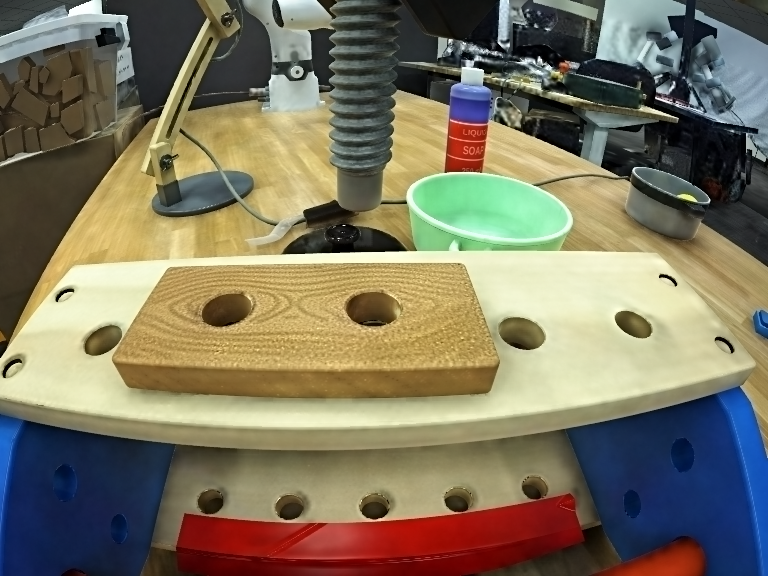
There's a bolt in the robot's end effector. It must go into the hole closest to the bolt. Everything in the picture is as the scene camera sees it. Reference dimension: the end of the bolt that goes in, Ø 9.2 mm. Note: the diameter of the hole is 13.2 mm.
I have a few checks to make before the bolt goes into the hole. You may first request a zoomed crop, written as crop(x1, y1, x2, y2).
crop(150, 20, 580, 450)
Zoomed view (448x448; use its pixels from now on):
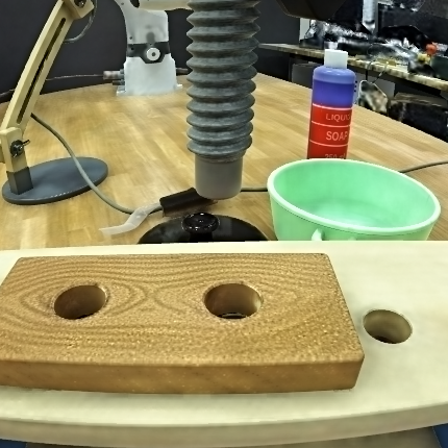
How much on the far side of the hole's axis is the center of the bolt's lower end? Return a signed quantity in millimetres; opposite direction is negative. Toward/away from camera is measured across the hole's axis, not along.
-4
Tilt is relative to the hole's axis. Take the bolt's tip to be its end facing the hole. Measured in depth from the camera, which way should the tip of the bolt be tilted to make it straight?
Toward the camera
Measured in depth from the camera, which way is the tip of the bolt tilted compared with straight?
Away from the camera
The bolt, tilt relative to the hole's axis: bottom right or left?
Left
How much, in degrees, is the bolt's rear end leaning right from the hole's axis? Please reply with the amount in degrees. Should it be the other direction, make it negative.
2
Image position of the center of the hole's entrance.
x=232, y=298
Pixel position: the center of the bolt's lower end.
x=218, y=190
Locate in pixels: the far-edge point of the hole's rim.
x=232, y=281
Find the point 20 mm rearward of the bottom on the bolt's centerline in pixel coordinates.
x=221, y=83
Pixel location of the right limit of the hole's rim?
x=261, y=298
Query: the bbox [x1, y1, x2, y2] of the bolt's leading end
[195, 179, 241, 201]
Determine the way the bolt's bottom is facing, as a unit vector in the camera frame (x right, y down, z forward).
[-0.05, 0.76, 0.65]
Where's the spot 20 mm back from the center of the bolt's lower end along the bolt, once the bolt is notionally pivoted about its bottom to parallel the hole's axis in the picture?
x=217, y=81
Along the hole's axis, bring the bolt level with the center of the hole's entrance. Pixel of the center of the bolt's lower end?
x=220, y=310
